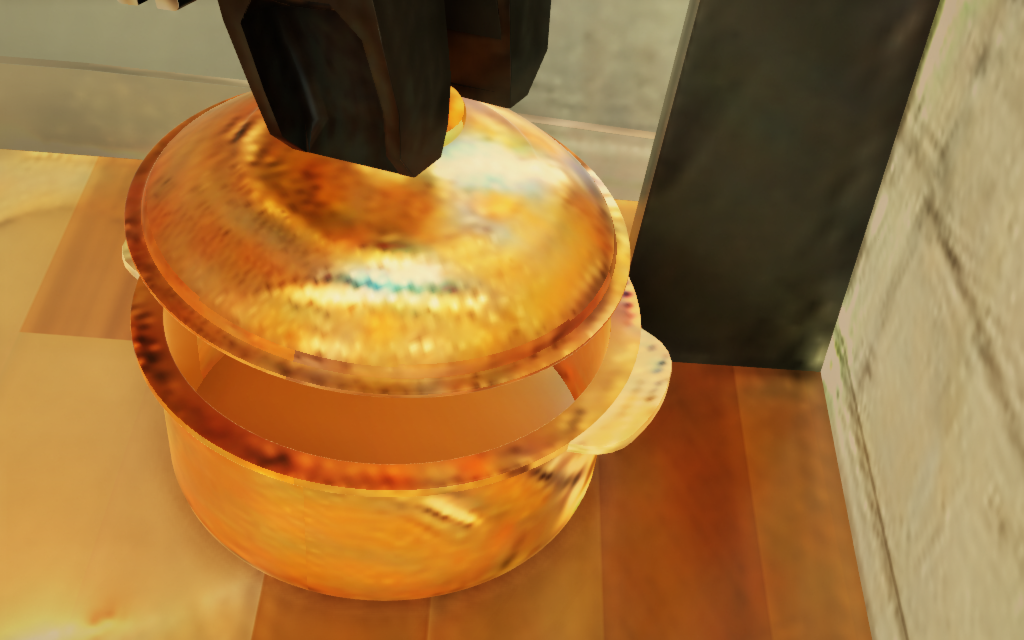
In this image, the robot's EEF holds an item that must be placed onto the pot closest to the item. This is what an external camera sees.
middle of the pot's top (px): [389, 300]
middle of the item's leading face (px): [384, 220]
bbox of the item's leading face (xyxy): [125, 83, 629, 399]
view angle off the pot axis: 50°
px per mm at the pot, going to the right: 5.7
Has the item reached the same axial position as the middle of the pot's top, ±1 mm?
no
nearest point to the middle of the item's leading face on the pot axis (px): [392, 218]
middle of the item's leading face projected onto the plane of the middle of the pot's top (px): [382, 302]
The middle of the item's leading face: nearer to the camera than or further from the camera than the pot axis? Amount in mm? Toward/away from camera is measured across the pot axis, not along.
nearer, 0.7 mm
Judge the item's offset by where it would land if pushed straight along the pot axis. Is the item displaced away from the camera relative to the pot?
No
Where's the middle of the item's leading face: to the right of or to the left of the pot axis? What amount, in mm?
left, 1.4 mm
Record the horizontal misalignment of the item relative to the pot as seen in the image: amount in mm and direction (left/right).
1.4 mm left
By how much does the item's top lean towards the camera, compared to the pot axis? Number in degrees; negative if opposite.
+1
